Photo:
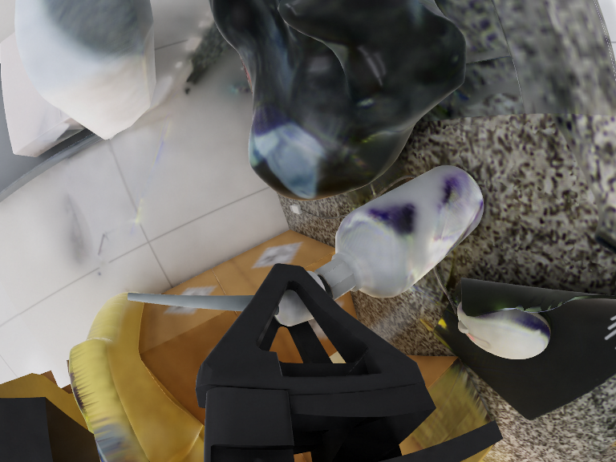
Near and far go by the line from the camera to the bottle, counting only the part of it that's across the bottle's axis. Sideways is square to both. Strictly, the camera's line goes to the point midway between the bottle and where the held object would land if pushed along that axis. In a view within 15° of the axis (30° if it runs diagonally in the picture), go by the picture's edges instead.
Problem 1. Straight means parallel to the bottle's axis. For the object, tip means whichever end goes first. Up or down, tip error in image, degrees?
Down 12°

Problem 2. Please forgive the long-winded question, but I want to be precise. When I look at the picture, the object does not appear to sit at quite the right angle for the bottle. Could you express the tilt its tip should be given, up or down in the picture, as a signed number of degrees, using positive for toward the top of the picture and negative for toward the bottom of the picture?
+12°

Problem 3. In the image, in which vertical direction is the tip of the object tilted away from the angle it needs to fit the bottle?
Down

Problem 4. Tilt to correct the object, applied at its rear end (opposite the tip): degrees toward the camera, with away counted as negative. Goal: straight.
-17°

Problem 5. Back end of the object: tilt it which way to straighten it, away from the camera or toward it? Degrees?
Away from the camera, 17°
